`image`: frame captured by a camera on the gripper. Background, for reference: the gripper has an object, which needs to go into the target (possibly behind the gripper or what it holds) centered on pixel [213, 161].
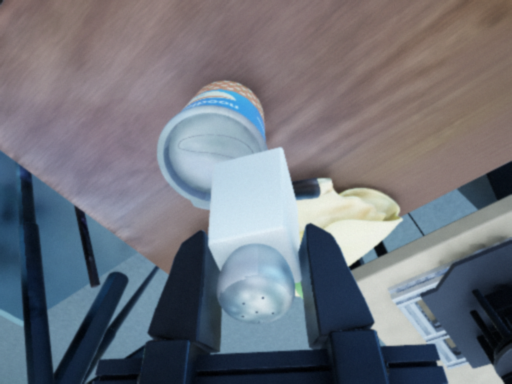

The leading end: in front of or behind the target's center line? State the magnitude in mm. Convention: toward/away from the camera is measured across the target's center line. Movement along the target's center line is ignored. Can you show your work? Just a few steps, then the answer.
Leading end at [257, 186], target at [213, 161]
Gap along the axis ≈ 29.5 mm
Pushed straight in, it lands at [257, 160]
Its miss has a component of 8.4 px toward the viewer
Scale that way ≈ 1.5 px/mm
Offset = 8.4 / 1.5 = 5.6 mm
=> In front, 5.6 mm
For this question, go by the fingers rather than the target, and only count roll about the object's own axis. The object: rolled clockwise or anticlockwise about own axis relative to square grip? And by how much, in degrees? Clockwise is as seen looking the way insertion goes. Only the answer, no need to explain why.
Anticlockwise, 10°
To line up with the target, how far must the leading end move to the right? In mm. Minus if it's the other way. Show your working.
Leading end at [257, 186], target at [213, 161]
Gap along the axis ≈ 29.5 mm
Pushed straight in, it lands at [257, 160]
Its miss has a component of 43.7 px to the right
Scale that way ≈ 1.69 px/mm
Offset = 43.7 / 1.69 = 25.9 mm
=> -25.9
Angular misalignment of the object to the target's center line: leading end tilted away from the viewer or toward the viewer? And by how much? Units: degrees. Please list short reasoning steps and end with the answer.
Leading end at [257, 186]
50 mm back along its center line: [256, 255]
If it were straight, that would be at [255, 256]
The difference has a component of 0.8 px toward the viewer
At about 1.98 px/mm, that's 0.8 / 1.98 = 0.4 mm
Its rear end leans asin(0.4 / 50) = 0° that way
=> 0°
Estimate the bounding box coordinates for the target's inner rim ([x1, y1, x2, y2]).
[163, 113, 261, 201]
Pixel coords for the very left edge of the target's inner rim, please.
[163, 153]
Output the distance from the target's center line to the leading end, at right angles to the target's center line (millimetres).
26.5 mm
